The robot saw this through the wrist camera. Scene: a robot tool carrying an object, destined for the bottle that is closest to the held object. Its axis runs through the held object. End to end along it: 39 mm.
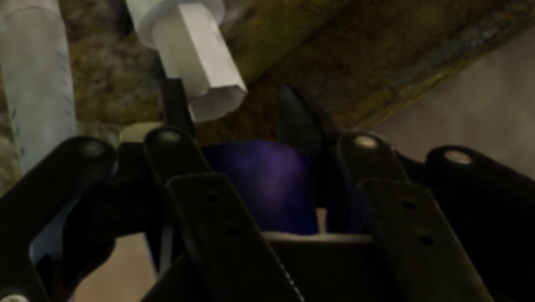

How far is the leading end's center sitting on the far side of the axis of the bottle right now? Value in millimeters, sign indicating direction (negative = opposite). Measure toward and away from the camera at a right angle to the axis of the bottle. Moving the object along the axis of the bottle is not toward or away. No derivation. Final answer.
-12

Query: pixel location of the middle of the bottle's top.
[214, 104]

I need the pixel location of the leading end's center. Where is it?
[243, 164]

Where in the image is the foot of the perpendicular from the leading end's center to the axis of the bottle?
[244, 179]

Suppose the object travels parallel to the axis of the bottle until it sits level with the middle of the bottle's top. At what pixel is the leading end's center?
[211, 86]
